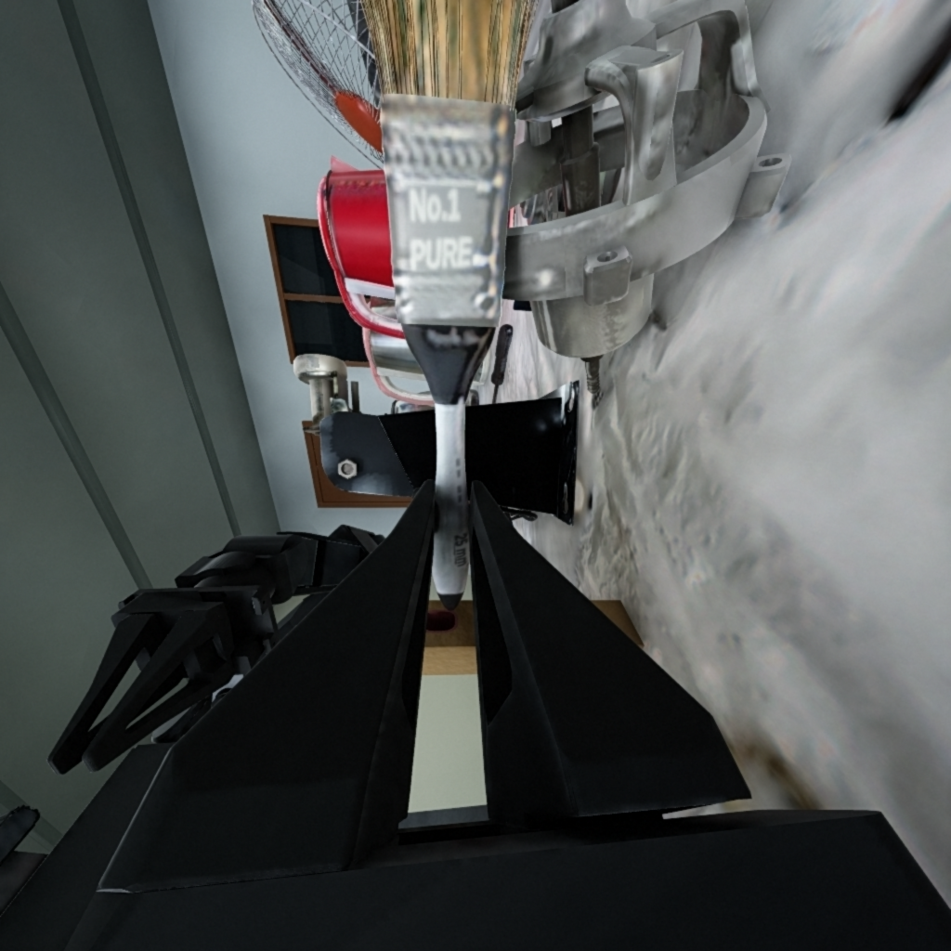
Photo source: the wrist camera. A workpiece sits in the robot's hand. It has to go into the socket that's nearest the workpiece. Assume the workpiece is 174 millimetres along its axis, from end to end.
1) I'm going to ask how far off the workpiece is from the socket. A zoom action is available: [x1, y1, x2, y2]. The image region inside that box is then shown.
[380, 510, 530, 660]
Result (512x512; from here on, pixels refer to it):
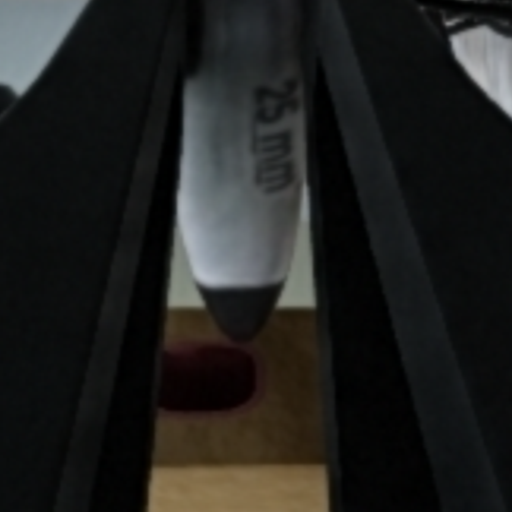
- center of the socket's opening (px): (201, 378)
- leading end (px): (242, 332)
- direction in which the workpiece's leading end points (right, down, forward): [-0.02, 0.86, 0.51]
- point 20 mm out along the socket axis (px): (201, 273)
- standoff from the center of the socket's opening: 3.6 mm
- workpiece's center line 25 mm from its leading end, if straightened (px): (245, 196)
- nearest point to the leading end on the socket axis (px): (201, 360)
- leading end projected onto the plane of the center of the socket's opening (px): (241, 350)

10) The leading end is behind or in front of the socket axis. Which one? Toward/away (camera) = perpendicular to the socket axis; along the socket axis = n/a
behind

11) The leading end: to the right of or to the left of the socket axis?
right

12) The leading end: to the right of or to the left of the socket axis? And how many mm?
5.0 mm right
